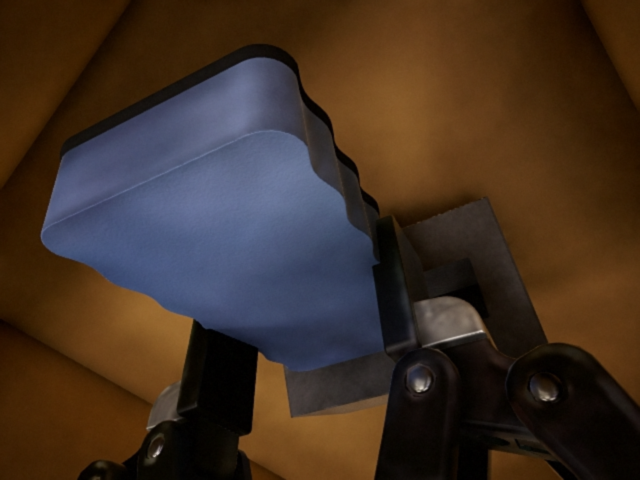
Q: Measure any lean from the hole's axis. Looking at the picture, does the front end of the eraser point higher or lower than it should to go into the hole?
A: lower
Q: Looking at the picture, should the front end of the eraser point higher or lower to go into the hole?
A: higher
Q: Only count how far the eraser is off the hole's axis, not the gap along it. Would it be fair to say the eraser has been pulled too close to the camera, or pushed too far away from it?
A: pushed
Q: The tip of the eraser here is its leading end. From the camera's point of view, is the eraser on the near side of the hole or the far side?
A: The far side.
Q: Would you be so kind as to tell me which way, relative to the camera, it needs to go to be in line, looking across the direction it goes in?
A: Toward the camera
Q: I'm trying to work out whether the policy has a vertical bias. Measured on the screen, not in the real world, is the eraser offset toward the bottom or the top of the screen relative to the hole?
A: Bottom
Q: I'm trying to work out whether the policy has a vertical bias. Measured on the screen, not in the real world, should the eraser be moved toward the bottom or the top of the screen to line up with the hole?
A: Top
